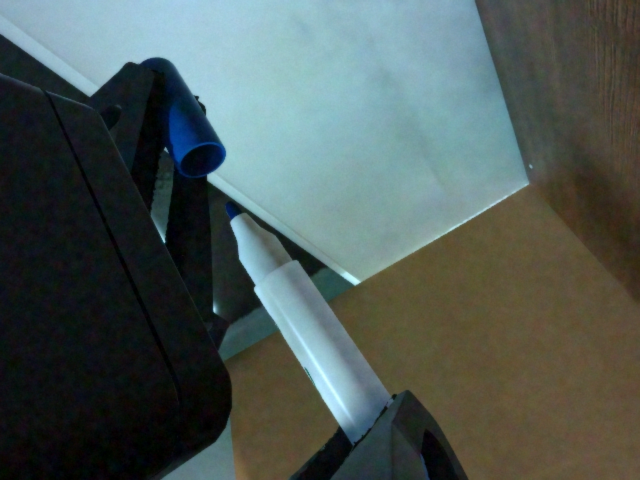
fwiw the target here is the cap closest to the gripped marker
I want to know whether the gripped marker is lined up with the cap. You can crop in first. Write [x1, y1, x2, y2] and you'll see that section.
[100, 50, 310, 260]
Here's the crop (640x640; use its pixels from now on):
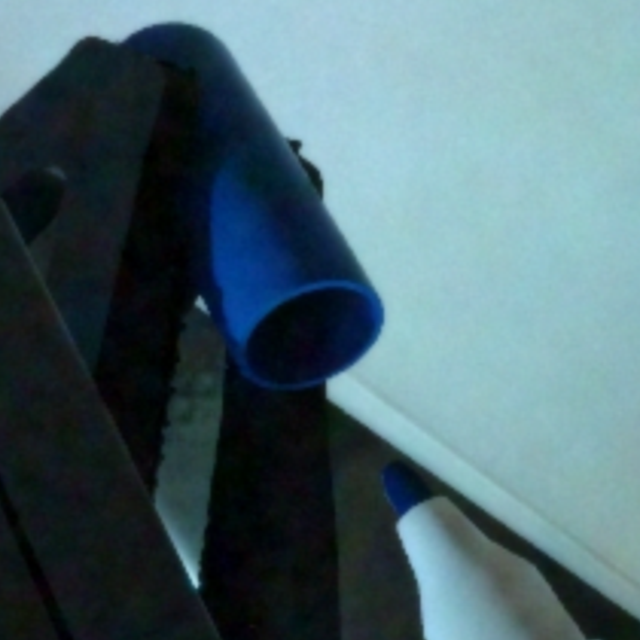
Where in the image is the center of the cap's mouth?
(312, 337)
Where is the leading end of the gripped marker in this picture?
(388, 463)
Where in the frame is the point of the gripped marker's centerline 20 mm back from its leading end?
(494, 623)
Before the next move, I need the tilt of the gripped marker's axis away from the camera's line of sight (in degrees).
68 deg
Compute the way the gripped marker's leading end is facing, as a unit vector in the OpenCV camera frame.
[-0.56, -0.80, 0.20]
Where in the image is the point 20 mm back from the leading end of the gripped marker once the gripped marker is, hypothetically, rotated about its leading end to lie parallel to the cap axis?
(477, 623)
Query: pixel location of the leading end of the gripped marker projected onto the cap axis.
(361, 426)
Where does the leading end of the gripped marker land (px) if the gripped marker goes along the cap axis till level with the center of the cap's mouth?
(340, 378)
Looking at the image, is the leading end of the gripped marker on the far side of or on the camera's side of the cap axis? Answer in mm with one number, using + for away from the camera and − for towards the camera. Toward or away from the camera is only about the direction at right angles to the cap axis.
8.3
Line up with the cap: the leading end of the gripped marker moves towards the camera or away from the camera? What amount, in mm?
Towards, 8.3 mm
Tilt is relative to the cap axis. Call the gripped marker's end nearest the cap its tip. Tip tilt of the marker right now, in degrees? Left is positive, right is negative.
+4°
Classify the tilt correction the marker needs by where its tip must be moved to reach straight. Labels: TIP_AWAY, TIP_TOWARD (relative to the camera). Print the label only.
TIP_AWAY
